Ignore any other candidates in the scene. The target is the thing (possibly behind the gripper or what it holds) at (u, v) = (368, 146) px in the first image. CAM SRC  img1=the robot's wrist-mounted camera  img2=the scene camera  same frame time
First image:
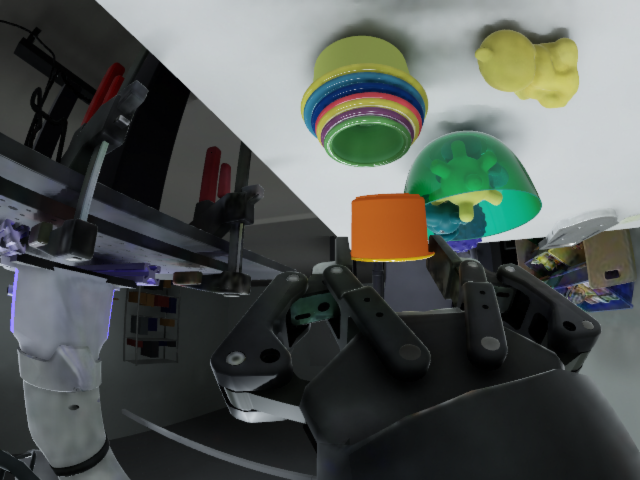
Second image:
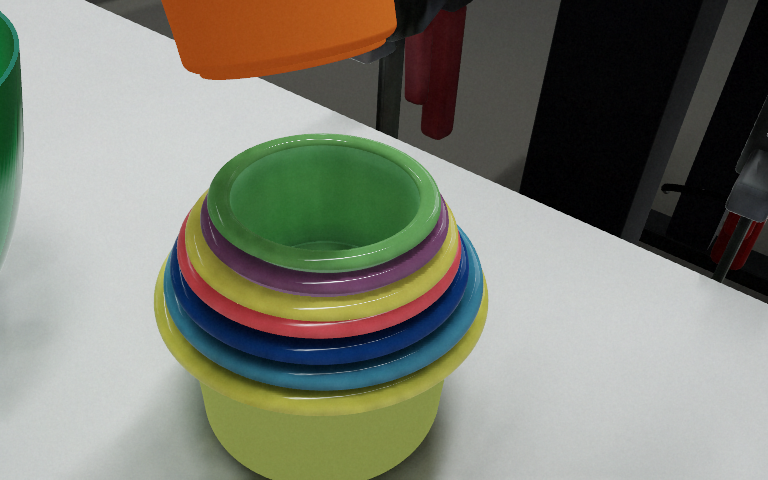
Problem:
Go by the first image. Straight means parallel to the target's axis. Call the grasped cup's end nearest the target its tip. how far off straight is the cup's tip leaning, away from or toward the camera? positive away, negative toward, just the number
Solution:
-19°

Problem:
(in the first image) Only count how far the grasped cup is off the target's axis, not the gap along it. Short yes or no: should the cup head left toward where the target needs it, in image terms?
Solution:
Yes
